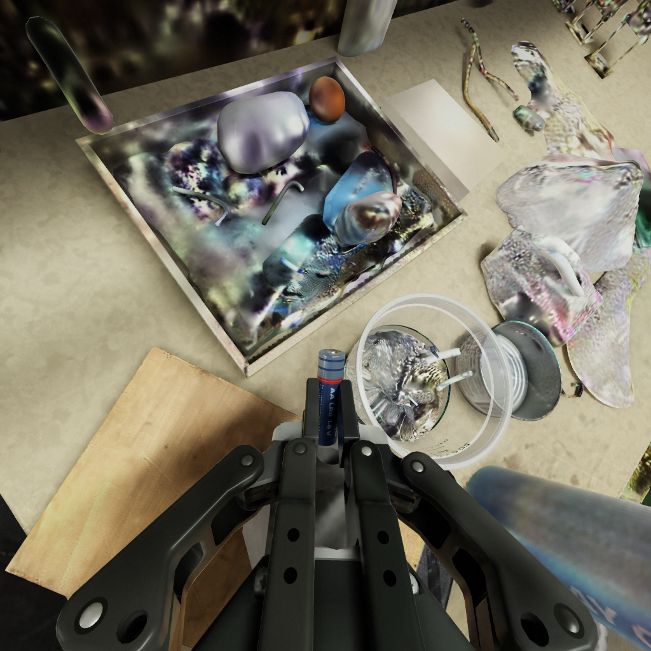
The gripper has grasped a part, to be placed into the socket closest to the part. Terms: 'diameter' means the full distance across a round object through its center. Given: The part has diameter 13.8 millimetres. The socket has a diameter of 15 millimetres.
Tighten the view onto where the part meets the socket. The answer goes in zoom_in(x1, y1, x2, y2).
zoom_in(230, 320, 400, 490)
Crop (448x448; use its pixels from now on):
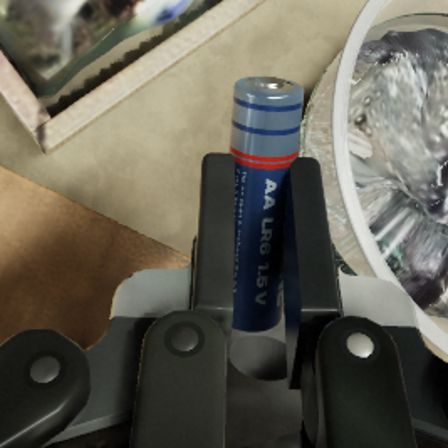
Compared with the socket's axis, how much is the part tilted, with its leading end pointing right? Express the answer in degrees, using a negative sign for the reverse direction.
4
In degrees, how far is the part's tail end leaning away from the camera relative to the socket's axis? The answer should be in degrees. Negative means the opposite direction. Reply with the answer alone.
0
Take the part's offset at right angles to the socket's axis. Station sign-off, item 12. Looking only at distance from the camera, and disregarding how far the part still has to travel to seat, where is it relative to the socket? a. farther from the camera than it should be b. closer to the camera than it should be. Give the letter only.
b
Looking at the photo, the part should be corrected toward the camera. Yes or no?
No
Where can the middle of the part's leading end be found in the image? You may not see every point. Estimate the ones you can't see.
[249, 314]
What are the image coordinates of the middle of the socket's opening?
[263, 357]
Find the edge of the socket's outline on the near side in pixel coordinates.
[260, 379]
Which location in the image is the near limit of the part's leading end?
[245, 333]
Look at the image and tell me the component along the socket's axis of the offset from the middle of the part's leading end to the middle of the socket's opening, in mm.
10.5 mm
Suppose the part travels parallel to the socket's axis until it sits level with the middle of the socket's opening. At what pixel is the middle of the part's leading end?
[242, 359]
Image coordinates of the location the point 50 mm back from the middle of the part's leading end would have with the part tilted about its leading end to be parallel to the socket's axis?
[285, 83]
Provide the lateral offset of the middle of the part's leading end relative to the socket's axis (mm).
4.9 mm
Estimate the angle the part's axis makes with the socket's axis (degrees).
4°
